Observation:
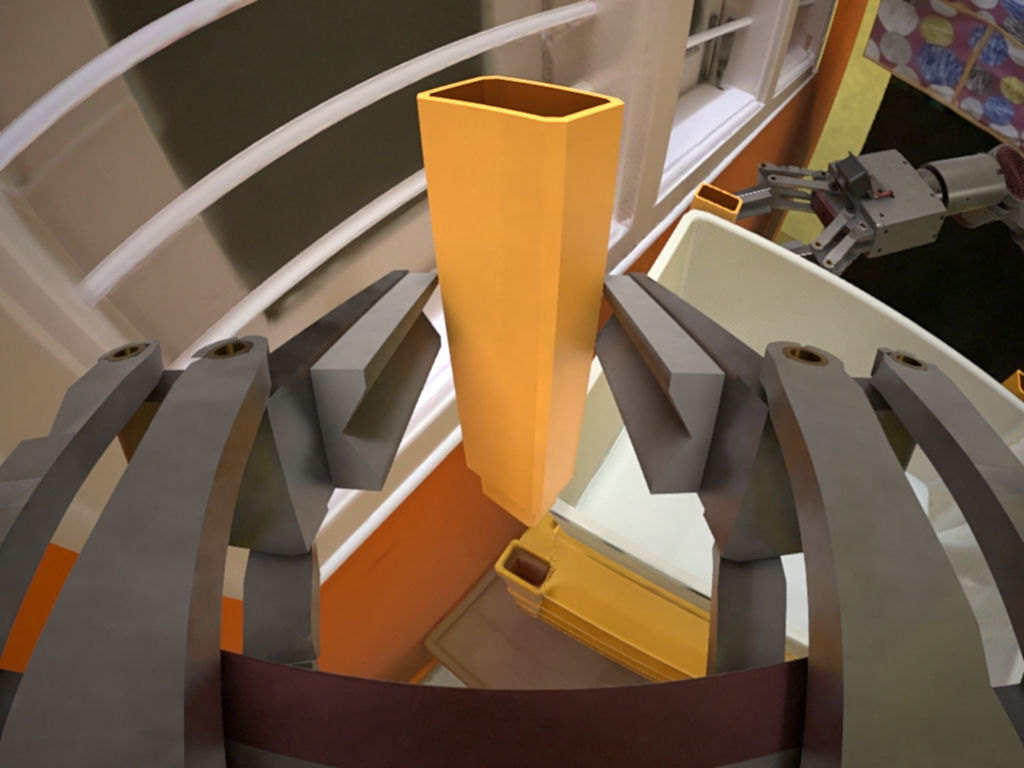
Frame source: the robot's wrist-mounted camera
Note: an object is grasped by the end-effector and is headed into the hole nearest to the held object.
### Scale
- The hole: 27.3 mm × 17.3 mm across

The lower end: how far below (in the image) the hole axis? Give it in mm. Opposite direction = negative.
-7.4

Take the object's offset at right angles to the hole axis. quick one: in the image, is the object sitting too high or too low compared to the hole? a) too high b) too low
a
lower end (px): [518, 495]
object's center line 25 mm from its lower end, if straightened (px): [516, 474]
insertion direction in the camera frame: [0.04, 0.50, 0.87]
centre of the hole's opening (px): [525, 567]
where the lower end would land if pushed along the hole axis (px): [525, 556]
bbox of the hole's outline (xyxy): [501, 546, 549, 588]
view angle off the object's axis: 28°
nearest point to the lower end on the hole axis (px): [519, 513]
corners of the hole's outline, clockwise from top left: [515, 546], [549, 566], [535, 588], [501, 566]
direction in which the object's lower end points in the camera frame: [0.01, 0.67, 0.75]

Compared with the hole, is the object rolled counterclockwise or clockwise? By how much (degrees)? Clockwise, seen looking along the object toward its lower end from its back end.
clockwise, 7°

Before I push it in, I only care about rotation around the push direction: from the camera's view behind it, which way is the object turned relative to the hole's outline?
Clockwise

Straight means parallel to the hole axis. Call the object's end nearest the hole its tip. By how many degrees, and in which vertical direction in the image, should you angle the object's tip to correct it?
12° up

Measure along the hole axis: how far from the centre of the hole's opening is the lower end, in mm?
Unclear when looking along the axis: about 120 to 154 mm. A side view would settle it.
